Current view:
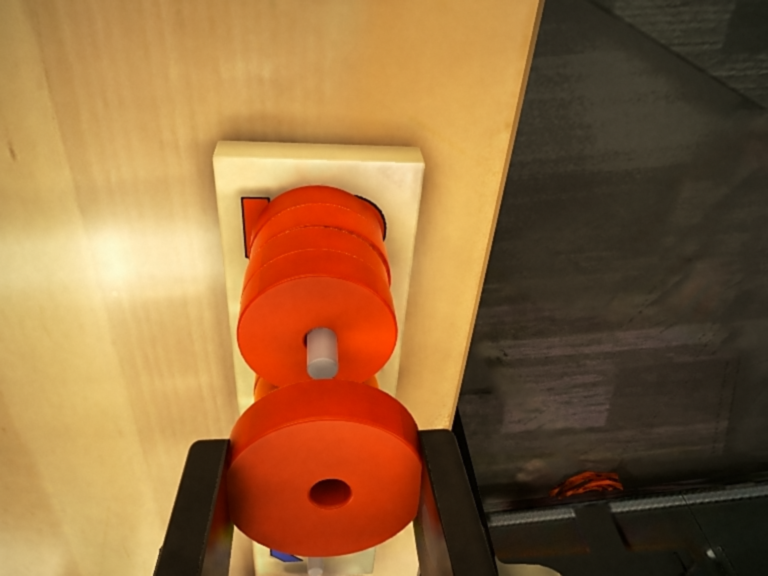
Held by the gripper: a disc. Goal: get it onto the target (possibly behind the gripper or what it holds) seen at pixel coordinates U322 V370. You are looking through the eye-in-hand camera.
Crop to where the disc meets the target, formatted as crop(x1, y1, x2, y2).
crop(150, 266, 460, 576)
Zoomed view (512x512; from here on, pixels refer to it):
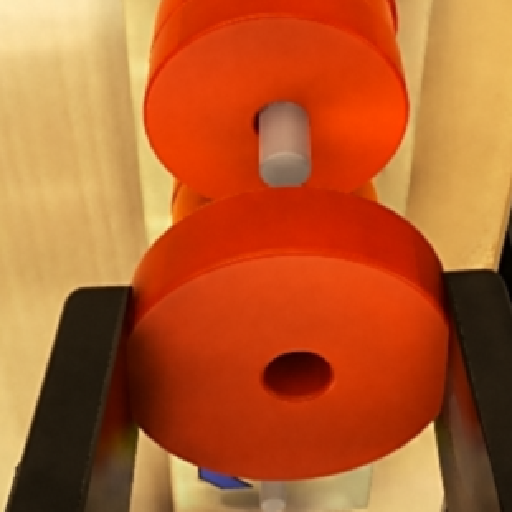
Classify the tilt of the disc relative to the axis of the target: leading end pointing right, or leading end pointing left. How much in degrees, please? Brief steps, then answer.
Leading end at (290, 306)
10 mm back along its center line: (291, 375)
If it were straight, that would be at (292, 381)
The difference has a component of 0.8 px left
At about 9.27 px/mm, that's 0.8 / 9.27 = 0.1 mm
Its back end leans asin(0.1 / 10) = 1° that way, so its leading end points right
Final answer: right, 1°
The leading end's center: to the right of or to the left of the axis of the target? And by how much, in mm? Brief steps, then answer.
Leading end at (290, 306), target at (285, 173)
Gap along the axis ≈ 19.7 mm
Pushed straight on, it lands at (287, 184)
Its miss has a component of 2.1 px right
Scale that way ≈ 7.62 px/mm
Offset = 2.1 / 7.62 = 0.3 mm
Final answer: right, 0.3 mm
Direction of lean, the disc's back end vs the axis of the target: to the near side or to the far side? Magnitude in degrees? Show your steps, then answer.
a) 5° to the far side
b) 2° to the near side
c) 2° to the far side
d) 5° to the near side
If it were straight, the disc would be seen about 52° from end-on
It's seen about 47° from end-on
Its back end leans 52 - 47 = 5° to the near side, so its leading end points to the far side
Final answer: d
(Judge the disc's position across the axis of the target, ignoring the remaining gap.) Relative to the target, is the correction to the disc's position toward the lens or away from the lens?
Toward the lens
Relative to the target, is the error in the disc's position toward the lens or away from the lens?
Away from the lens
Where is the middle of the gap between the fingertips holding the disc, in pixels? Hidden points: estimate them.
(290, 326)
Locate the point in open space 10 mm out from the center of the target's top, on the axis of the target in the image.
(286, 231)
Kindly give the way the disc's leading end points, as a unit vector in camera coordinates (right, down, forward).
[-0.09, -0.52, 0.85]
